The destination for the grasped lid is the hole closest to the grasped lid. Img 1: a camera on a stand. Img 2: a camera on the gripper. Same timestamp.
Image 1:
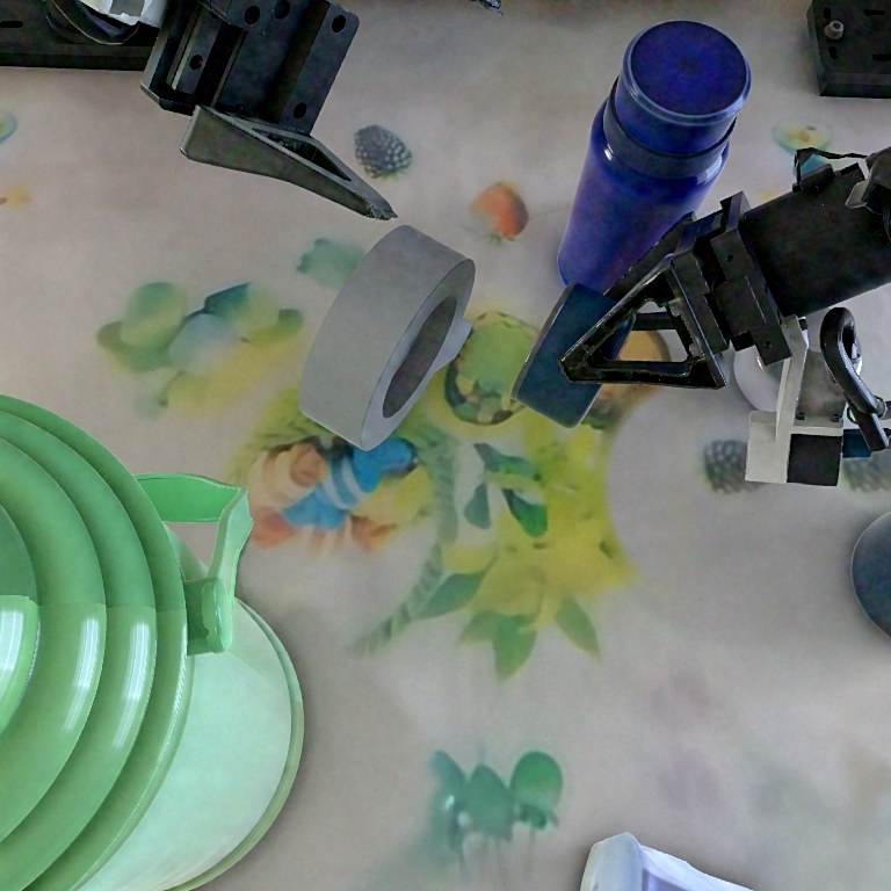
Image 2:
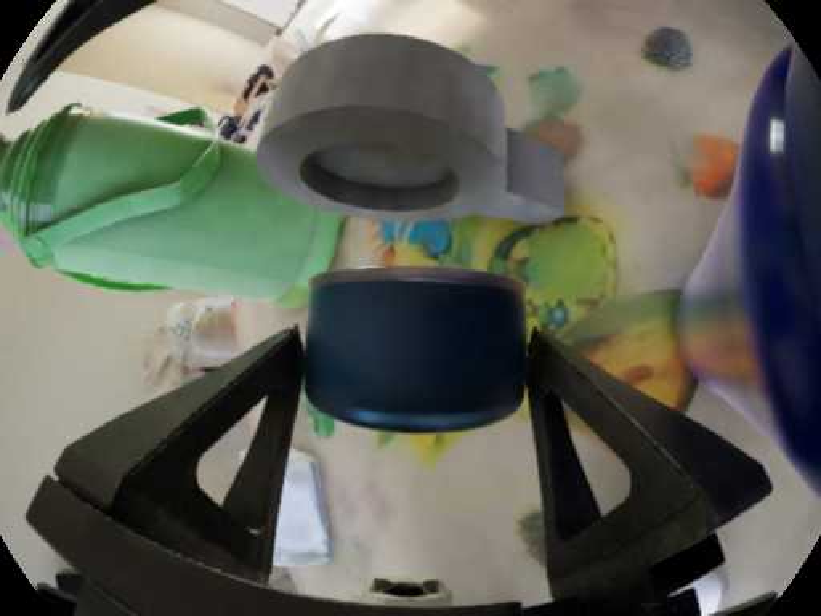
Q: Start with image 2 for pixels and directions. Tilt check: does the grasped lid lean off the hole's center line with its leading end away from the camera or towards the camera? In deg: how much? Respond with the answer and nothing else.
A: 0°
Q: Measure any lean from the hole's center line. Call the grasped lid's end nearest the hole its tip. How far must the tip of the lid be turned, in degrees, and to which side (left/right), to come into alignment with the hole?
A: 3 degrees, right
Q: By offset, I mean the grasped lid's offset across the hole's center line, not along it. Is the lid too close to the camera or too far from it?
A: Too close
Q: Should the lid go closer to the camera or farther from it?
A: Farther
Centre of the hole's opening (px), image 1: [420, 357]
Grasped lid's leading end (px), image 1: [540, 338]
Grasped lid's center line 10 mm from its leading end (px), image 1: [556, 347]
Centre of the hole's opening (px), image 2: [378, 183]
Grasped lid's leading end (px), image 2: [418, 284]
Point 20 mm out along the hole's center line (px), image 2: [373, 223]
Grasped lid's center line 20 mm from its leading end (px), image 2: [416, 345]
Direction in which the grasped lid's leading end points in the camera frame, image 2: [0.03, -1.00, 0.05]
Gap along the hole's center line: 51 mm
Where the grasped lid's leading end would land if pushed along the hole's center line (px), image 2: [430, 150]
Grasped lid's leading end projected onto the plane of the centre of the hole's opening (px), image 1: [459, 292]
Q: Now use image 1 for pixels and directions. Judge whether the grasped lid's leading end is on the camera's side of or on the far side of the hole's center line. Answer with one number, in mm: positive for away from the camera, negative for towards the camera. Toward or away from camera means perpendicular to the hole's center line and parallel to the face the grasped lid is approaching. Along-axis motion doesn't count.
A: 6
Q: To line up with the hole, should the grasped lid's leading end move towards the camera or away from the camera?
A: Towards
